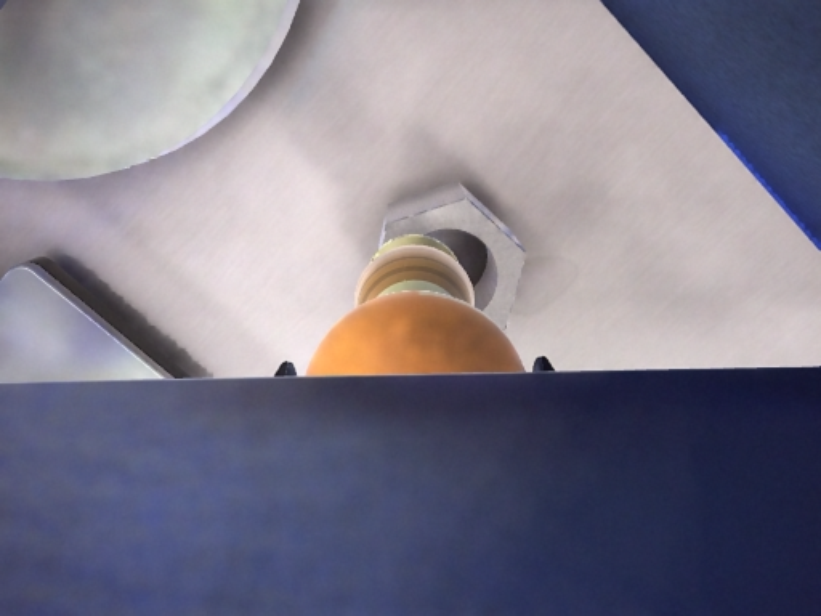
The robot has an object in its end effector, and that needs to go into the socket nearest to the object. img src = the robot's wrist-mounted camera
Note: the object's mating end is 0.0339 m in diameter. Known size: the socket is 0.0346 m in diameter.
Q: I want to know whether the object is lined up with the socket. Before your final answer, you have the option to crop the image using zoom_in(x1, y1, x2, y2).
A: zoom_in(290, 130, 580, 420)
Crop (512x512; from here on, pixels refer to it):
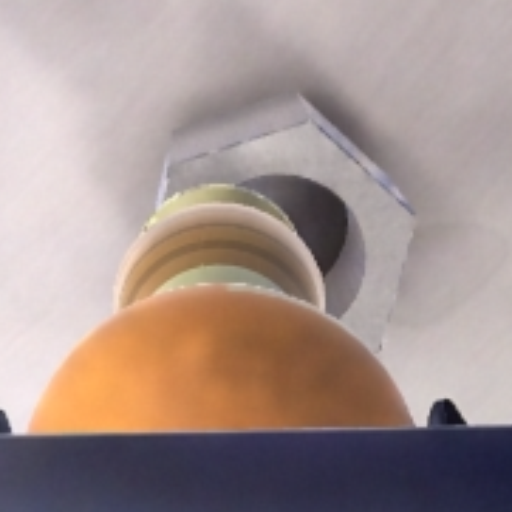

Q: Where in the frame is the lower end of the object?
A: (218, 266)

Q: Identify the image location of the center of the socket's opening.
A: (277, 261)

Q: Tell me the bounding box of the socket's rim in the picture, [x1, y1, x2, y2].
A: [189, 174, 365, 344]

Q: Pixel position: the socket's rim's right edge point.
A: (365, 246)

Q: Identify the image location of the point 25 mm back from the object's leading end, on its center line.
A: (219, 313)

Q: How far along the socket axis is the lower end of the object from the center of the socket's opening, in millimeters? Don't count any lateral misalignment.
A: 22.8 mm

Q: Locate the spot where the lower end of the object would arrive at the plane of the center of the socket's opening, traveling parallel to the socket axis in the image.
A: (215, 234)

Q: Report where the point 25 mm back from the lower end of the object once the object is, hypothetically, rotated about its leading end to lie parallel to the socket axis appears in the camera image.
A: (221, 311)

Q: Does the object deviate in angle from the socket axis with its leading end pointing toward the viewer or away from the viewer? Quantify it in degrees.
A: Toward, 0.6°

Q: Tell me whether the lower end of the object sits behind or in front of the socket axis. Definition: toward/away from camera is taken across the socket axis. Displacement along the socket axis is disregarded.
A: In front
